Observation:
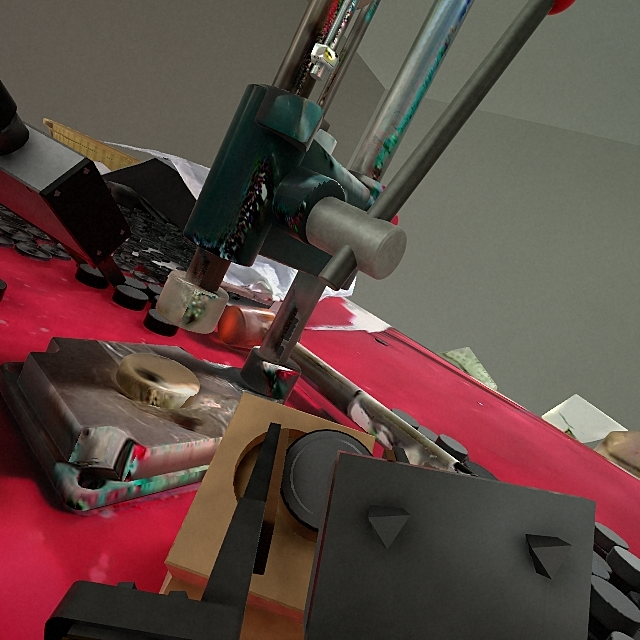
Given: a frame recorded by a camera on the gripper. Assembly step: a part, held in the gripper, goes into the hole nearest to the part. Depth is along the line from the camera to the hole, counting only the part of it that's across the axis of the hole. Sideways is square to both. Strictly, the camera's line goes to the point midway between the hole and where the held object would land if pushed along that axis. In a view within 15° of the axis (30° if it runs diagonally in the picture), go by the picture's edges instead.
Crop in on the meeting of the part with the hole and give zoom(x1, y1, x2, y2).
zoom(200, 370, 470, 640)
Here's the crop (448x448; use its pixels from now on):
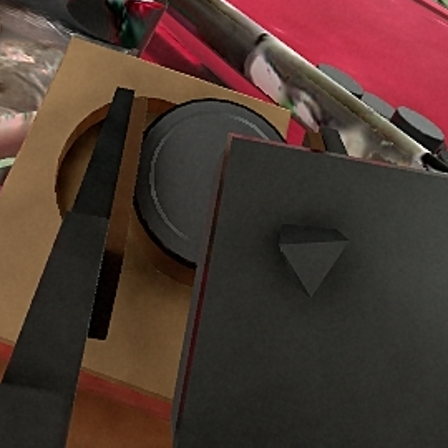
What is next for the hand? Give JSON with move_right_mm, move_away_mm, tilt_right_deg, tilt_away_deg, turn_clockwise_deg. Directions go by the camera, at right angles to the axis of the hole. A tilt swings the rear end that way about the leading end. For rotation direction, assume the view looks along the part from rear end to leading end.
{"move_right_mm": -14.3, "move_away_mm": 0.7, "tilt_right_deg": 1, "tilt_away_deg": -1, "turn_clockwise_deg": 0}
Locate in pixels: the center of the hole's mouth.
(143,178)
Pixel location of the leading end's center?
(205,201)
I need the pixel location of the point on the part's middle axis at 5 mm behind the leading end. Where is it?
(209,193)
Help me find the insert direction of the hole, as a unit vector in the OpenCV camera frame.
[-0.17, 0.62, 0.76]
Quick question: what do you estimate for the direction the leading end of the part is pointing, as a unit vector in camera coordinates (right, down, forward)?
[-0.16, 0.64, 0.75]
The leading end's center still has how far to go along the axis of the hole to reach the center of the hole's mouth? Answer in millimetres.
5.5 mm
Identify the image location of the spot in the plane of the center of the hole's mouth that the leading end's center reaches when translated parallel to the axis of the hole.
(201,209)
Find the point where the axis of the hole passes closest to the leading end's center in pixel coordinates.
(146,169)
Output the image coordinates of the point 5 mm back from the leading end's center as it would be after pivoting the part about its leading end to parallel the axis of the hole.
(209,194)
